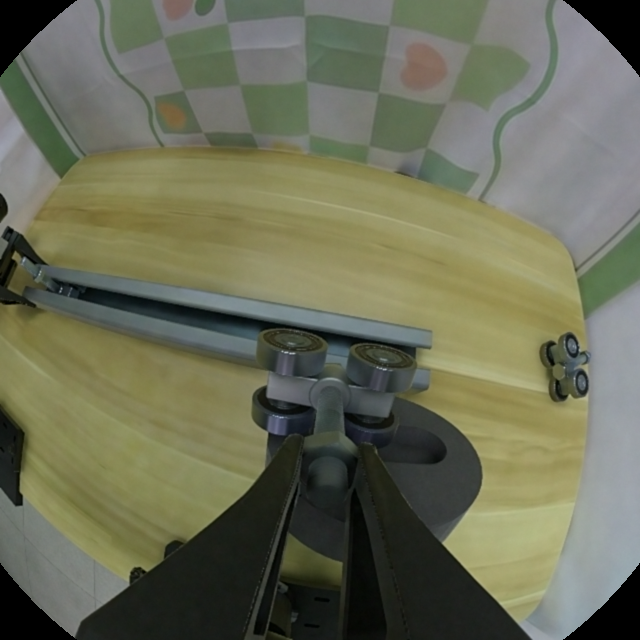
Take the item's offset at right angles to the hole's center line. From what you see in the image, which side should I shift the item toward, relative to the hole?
The right
